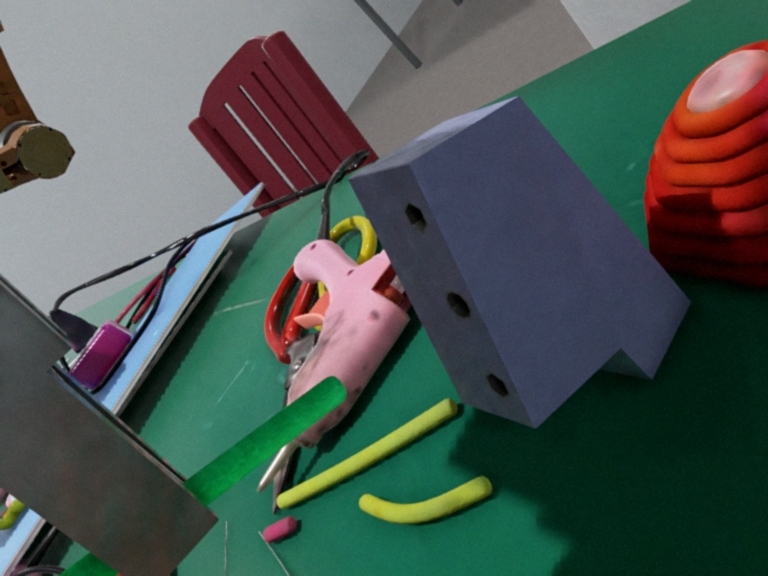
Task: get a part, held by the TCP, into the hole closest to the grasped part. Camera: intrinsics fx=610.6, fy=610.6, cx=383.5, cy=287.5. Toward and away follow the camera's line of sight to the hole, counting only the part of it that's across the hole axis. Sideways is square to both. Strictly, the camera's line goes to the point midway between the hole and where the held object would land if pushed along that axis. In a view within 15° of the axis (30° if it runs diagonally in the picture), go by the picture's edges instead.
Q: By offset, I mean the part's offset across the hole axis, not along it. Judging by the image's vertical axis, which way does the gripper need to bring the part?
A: Down
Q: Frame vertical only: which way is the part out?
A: Toward the top
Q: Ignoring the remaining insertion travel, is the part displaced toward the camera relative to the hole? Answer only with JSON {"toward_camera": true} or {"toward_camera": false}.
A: {"toward_camera": true}
